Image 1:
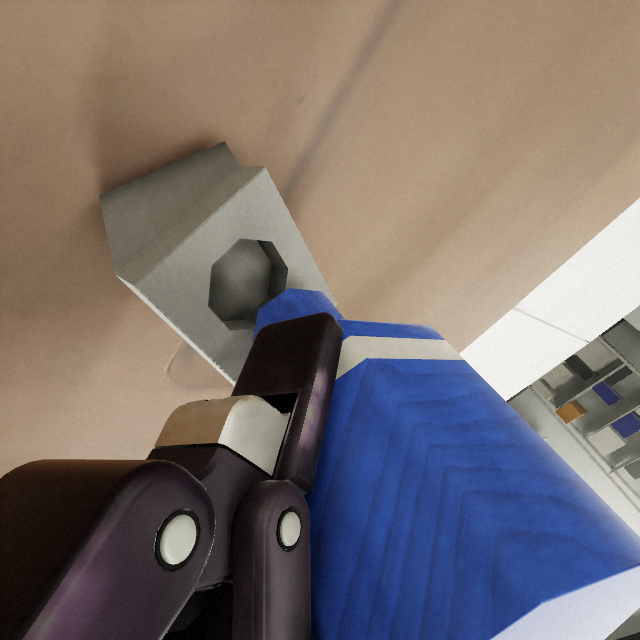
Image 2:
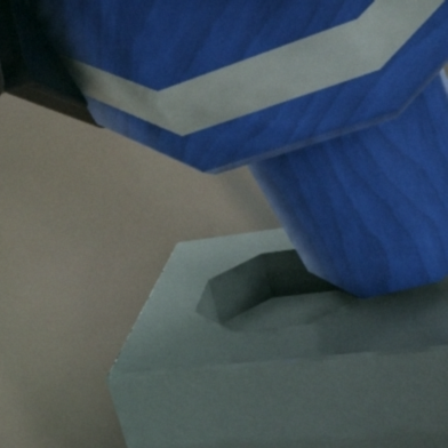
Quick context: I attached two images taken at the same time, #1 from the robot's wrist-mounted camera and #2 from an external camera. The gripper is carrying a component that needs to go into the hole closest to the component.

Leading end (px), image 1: (296, 327)
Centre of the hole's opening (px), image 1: (251, 285)
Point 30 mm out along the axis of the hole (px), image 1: (304, 307)
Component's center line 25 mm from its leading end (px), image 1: (316, 362)
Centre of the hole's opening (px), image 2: (283, 285)
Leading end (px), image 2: (393, 222)
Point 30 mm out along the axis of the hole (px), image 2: (252, 147)
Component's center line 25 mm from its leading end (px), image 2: (351, 132)
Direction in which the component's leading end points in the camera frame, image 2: [0.49, 0.60, 0.63]
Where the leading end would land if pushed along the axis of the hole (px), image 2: (401, 268)
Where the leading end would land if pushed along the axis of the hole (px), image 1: (280, 320)
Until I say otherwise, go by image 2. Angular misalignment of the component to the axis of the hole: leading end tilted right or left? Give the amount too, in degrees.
11° right
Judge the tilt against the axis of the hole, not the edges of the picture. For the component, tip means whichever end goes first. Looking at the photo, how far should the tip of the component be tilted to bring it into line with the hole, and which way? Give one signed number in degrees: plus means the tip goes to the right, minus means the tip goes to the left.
-11°
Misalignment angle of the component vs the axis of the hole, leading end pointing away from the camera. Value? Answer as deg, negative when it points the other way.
23
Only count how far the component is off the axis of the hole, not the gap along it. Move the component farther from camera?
Yes
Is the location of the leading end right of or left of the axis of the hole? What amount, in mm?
22.9 mm right
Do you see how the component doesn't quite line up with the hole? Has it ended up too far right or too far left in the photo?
It's ended up too far right.
